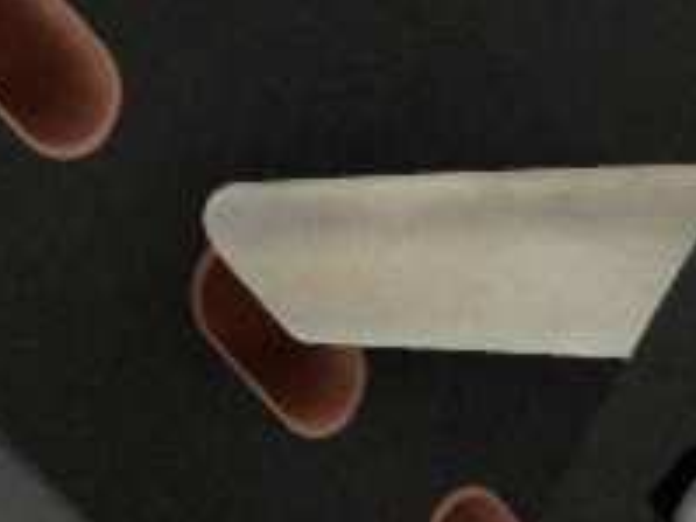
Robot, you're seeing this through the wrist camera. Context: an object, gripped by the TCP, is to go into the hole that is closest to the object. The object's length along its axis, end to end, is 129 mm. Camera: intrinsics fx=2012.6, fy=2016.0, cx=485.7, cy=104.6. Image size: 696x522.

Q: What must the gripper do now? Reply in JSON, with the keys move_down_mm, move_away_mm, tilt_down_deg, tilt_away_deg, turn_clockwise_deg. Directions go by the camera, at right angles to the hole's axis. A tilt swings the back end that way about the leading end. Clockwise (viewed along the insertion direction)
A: {"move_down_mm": 4.7, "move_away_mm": 5.2, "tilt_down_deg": -1, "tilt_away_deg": 0, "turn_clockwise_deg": 0}
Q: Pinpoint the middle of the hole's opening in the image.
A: [281, 334]
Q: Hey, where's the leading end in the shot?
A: [265, 263]
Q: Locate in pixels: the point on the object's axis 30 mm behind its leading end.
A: [593, 268]
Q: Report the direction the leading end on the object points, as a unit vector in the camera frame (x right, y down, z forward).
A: [-0.67, 0.05, 0.74]
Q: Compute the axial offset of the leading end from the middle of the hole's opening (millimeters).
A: 5 mm
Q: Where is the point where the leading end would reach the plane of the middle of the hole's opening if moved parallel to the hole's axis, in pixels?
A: [220, 264]
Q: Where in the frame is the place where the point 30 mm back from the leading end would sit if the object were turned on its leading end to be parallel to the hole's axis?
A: [594, 258]
